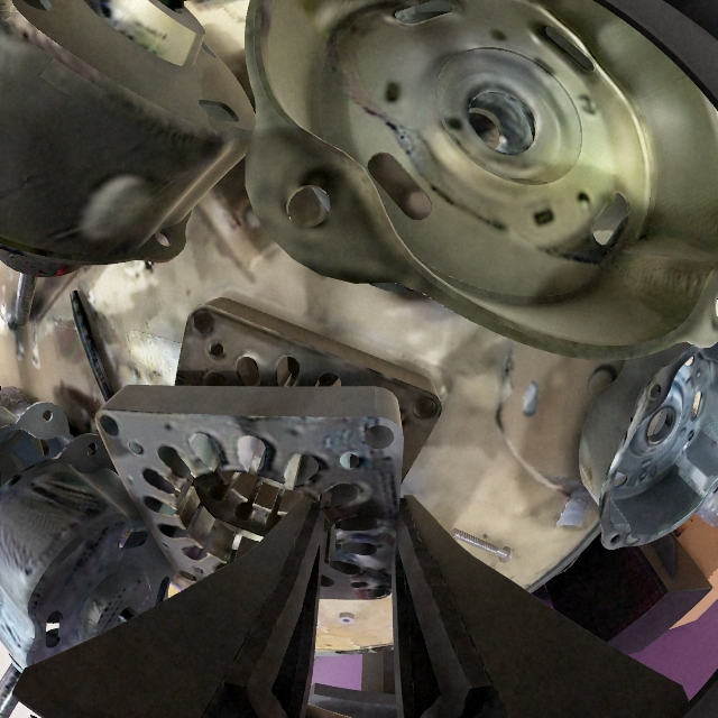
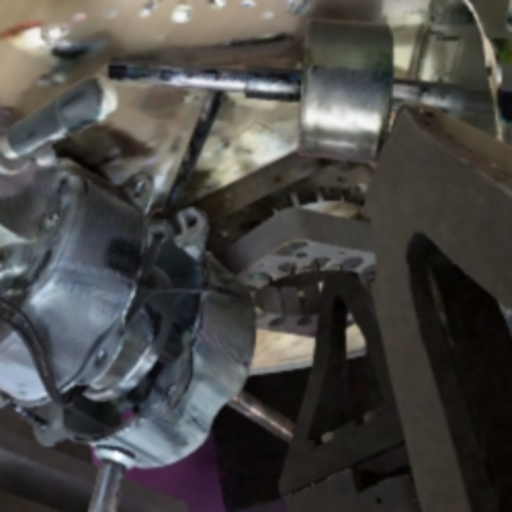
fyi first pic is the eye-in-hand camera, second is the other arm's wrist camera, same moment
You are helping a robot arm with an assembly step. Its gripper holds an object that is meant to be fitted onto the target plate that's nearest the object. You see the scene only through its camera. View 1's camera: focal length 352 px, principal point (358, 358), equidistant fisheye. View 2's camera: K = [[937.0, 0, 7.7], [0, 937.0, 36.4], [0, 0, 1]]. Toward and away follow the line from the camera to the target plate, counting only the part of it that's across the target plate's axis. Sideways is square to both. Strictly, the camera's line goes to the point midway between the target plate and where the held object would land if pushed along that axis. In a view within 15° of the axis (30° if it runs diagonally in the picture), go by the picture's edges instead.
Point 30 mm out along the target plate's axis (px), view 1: (250, 530)
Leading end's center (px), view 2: (304, 264)
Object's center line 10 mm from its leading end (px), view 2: (310, 289)
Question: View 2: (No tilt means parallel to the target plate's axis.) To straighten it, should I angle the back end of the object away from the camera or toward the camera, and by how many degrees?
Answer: Toward the camera, 5 degrees
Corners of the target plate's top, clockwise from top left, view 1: (191, 296), (451, 399), (350, 565), (160, 493)
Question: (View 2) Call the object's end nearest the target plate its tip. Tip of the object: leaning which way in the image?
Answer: Right
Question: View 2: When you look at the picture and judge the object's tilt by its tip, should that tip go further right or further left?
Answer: The tip should go further left.
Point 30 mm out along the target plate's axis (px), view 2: (337, 303)
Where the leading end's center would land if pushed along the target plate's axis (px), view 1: (272, 478)
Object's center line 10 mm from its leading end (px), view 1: (256, 526)
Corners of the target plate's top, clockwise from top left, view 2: (182, 235), (357, 151), (446, 230), (281, 299)
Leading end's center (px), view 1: (264, 500)
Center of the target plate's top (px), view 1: (278, 459)
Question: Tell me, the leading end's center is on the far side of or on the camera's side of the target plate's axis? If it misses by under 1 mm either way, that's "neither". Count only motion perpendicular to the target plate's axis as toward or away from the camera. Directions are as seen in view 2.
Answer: Far side
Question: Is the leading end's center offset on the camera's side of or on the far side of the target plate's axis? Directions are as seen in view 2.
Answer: Far side
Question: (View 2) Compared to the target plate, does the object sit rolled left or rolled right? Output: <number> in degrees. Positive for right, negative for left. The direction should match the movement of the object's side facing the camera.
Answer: -23
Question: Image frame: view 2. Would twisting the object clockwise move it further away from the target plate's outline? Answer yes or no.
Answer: No
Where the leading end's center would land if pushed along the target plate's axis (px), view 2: (297, 241)
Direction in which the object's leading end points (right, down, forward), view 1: [0.01, -0.41, 0.91]
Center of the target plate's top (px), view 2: (315, 232)
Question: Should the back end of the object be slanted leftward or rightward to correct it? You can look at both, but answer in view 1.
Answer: It should be slanted leftward.
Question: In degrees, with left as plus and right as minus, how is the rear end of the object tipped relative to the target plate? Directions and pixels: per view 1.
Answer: -4°
